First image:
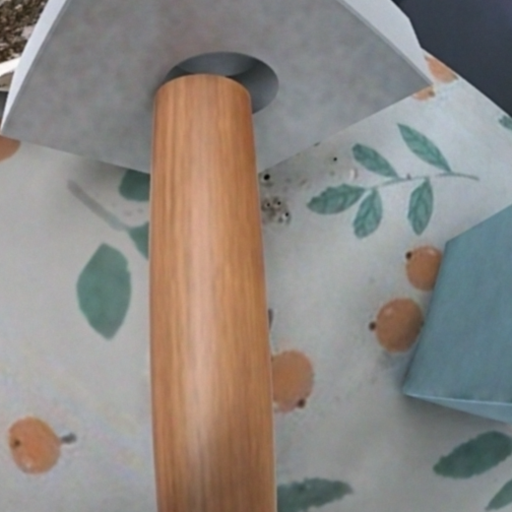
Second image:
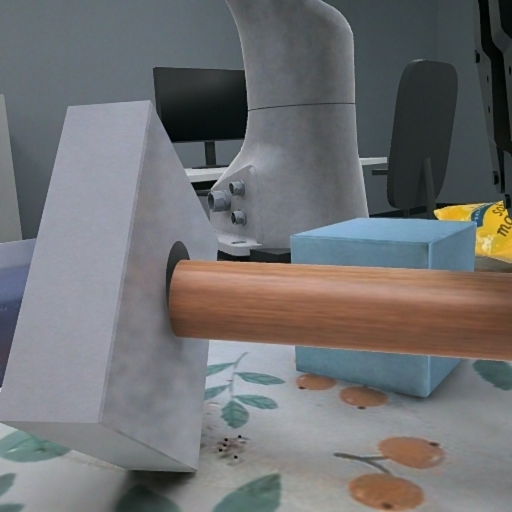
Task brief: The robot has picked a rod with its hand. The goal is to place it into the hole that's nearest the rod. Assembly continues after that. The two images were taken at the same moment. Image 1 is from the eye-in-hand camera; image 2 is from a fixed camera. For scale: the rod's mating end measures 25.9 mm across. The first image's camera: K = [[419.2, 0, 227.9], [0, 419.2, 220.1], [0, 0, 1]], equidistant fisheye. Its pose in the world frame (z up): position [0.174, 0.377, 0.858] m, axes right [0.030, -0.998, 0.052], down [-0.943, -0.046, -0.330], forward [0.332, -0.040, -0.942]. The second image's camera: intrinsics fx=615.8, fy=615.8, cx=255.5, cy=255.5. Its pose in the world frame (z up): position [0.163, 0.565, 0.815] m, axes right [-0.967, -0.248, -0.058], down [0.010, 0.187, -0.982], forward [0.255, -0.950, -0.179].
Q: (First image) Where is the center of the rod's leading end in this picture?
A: [202, 100]
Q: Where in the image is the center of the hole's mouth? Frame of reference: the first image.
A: [220, 89]
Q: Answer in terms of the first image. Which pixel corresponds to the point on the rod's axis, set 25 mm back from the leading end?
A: [203, 189]
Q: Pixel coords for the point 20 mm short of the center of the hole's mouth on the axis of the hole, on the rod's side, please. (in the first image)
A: [224, 157]
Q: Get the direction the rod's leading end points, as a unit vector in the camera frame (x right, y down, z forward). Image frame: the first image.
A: [-0.04, -0.97, 0.26]
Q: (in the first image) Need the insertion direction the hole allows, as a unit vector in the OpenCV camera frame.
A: [-0.05, -0.94, 0.33]
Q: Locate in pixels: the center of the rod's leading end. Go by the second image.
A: [179, 298]
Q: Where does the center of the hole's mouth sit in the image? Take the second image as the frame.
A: [180, 285]
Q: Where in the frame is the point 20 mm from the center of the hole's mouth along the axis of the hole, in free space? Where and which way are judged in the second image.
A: [238, 284]
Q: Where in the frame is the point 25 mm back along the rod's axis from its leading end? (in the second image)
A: [254, 302]
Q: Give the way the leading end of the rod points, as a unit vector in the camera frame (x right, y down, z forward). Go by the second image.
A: [-0.98, -0.05, 0.17]
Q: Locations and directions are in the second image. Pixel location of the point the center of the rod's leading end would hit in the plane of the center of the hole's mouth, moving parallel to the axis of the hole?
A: [176, 298]
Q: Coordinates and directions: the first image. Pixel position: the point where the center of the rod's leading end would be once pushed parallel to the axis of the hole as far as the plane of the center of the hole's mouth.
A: [202, 97]
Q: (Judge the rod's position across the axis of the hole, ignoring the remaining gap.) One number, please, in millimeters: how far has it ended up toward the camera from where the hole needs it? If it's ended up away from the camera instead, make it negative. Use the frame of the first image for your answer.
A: -3.0 mm
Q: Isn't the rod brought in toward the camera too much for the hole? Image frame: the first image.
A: No
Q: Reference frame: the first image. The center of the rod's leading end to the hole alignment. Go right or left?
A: Right
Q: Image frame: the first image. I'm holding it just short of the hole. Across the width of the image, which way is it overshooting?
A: To the left.
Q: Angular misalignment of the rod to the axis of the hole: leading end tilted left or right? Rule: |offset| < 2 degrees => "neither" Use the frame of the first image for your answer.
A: neither
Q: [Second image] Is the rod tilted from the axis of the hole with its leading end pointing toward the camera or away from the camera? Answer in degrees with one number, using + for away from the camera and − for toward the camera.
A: 0
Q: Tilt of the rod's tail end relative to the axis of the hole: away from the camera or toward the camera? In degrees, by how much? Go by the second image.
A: 0 degrees
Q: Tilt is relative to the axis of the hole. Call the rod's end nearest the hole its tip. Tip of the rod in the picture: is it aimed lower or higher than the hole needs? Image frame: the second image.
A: higher
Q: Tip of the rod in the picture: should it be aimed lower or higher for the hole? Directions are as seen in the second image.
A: lower
